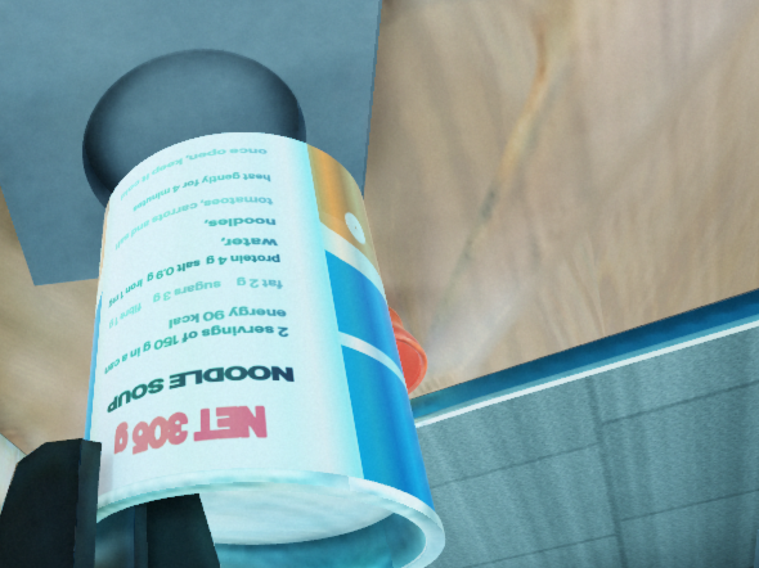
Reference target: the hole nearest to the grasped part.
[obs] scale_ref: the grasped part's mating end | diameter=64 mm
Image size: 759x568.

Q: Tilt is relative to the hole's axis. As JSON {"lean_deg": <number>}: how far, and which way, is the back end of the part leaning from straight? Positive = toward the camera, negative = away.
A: {"lean_deg": -9}
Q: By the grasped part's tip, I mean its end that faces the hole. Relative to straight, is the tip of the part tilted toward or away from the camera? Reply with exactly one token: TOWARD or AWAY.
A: TOWARD
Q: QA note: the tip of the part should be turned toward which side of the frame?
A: Left
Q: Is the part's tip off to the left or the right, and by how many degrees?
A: The right, 5°
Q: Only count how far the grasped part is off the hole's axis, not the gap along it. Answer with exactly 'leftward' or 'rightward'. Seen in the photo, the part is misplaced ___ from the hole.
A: rightward
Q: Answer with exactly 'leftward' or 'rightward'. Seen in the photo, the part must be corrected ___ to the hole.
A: leftward
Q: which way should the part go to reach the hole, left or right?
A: left
